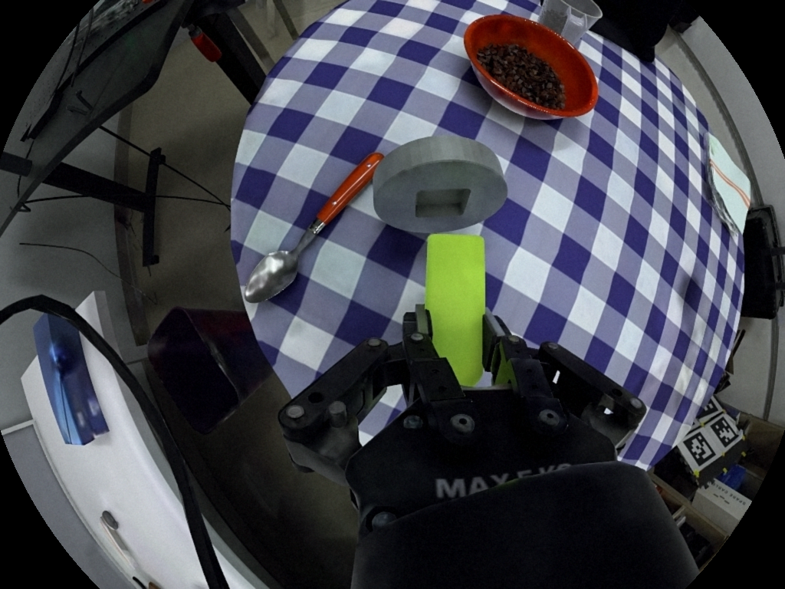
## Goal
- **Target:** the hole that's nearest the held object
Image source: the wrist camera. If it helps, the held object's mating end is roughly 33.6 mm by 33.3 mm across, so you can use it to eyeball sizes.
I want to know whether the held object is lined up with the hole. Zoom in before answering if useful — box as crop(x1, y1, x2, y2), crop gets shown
crop(340, 170, 620, 450)
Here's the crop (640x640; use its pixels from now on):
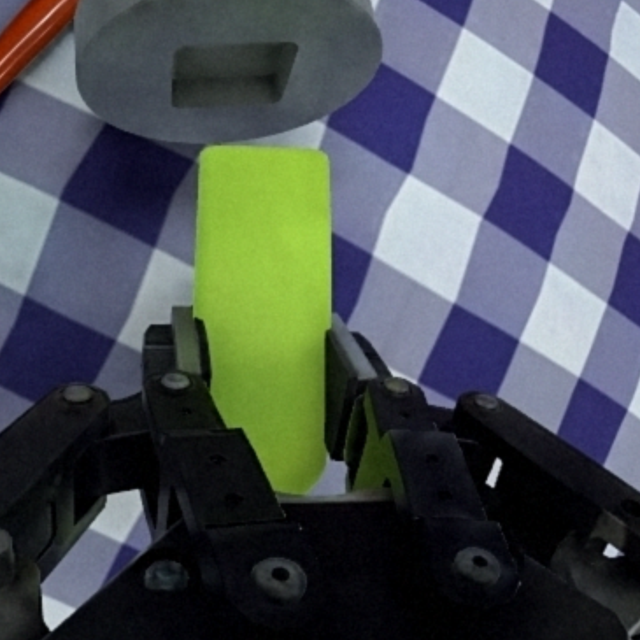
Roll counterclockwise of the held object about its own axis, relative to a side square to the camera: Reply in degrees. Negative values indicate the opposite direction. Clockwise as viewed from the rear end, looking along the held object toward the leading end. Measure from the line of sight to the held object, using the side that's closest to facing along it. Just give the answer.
-3.4
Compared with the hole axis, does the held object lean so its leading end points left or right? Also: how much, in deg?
7.8° right
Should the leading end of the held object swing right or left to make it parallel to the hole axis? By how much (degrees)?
7.8° left
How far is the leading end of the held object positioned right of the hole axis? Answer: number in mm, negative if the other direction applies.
4
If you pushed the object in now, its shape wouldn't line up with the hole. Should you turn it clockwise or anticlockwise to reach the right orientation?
Turn it clockwise.
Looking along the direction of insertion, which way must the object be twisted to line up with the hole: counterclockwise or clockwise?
clockwise
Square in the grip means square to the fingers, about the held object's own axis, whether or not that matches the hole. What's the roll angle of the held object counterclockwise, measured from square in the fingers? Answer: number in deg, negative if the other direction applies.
7.4
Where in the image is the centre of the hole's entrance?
x=231, y=76
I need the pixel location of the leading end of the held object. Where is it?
x=261, y=167
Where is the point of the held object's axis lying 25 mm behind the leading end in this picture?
x=260, y=255
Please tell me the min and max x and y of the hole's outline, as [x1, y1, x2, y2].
[170, 41, 300, 108]
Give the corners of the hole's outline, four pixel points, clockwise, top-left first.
x=173, y=46, x=300, y=41, x=280, y=103, x=170, y=108
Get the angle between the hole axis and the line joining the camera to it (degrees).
58.9
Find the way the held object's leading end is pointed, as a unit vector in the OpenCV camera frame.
[0.07, -0.98, 0.21]
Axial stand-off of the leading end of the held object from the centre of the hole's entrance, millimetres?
30 mm
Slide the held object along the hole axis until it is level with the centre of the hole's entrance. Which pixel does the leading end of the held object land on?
x=246, y=76
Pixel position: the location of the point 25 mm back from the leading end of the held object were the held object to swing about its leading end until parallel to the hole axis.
x=273, y=254
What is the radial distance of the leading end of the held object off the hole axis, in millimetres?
5
